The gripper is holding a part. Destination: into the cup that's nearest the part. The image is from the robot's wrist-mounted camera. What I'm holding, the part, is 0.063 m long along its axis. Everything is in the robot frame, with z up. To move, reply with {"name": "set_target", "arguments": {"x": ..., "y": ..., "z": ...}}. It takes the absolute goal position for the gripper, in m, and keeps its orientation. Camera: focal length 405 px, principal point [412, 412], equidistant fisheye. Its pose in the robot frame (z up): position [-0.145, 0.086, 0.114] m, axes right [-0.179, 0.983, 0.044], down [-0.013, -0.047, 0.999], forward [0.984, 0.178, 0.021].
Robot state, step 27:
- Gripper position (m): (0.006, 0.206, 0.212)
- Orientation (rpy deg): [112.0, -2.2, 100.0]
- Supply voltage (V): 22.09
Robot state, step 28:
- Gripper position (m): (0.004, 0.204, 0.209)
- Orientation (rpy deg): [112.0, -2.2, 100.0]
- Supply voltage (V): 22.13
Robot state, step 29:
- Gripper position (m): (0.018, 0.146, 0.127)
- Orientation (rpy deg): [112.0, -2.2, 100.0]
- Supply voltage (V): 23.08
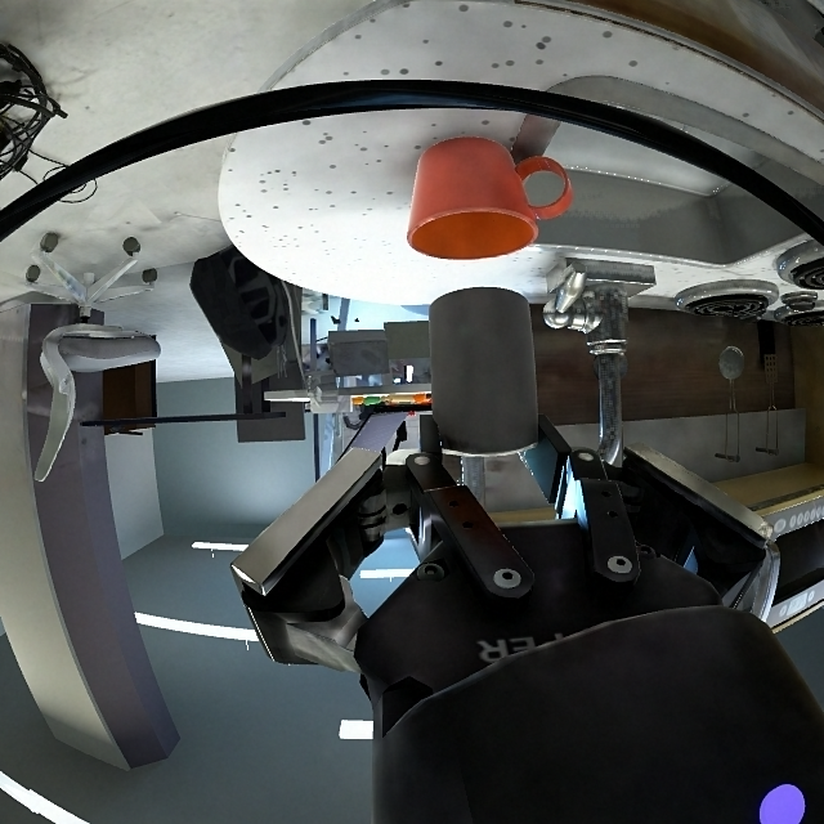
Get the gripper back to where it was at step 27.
{"name": "set_target", "arguments": {"x": 0.006, "y": 0.206, "z": 0.212}}
